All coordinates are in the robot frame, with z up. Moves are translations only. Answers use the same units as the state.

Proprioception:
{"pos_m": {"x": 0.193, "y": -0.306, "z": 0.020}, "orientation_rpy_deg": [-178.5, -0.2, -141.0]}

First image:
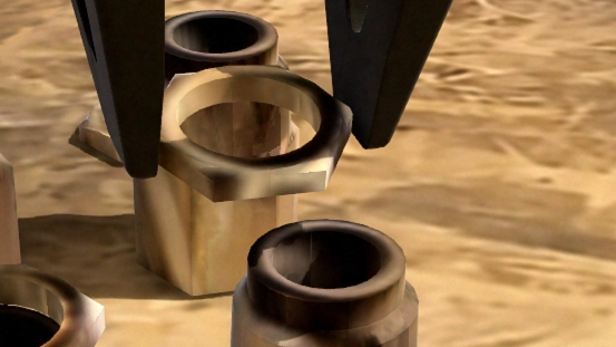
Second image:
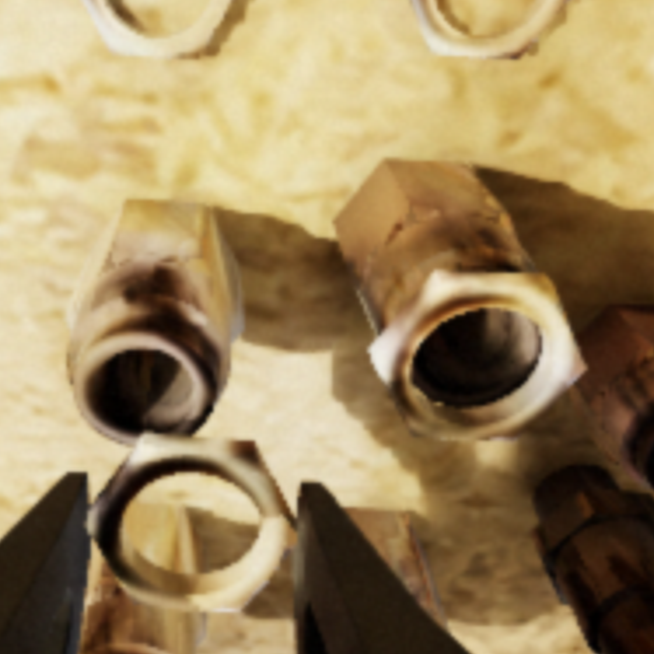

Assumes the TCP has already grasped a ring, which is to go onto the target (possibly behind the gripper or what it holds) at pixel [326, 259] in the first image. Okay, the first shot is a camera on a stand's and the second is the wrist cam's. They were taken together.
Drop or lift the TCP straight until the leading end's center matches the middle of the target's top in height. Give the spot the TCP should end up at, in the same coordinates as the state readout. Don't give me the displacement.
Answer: {"x": 0.193, "y": -0.306, "z": 0.007}
